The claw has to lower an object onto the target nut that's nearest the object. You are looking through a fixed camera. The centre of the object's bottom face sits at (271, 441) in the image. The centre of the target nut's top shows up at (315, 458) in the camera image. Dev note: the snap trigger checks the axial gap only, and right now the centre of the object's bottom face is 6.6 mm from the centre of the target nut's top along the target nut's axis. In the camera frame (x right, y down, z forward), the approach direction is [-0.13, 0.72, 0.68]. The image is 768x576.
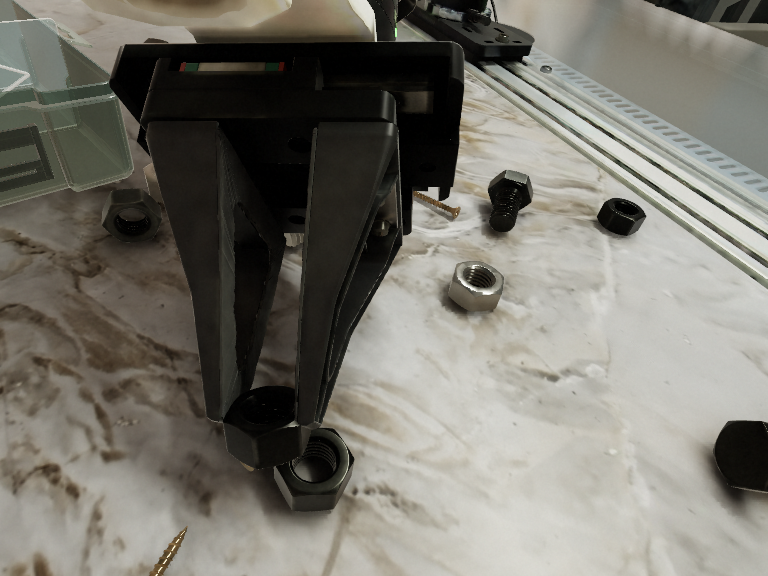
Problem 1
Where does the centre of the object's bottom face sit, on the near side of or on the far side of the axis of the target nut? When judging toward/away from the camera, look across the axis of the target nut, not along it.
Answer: far side

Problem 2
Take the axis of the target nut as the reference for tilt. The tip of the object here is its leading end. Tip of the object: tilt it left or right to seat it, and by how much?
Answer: Left by 4.2°

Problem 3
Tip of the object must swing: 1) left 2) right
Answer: 1

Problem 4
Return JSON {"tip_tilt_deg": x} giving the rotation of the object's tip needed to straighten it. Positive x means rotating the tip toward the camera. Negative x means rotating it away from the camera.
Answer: {"tip_tilt_deg": -22.0}
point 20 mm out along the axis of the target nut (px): (317, 422)
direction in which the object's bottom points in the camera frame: [0.00, 0.93, 0.38]
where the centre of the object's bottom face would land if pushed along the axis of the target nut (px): (272, 452)
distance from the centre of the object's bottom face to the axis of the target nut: 12.5 mm
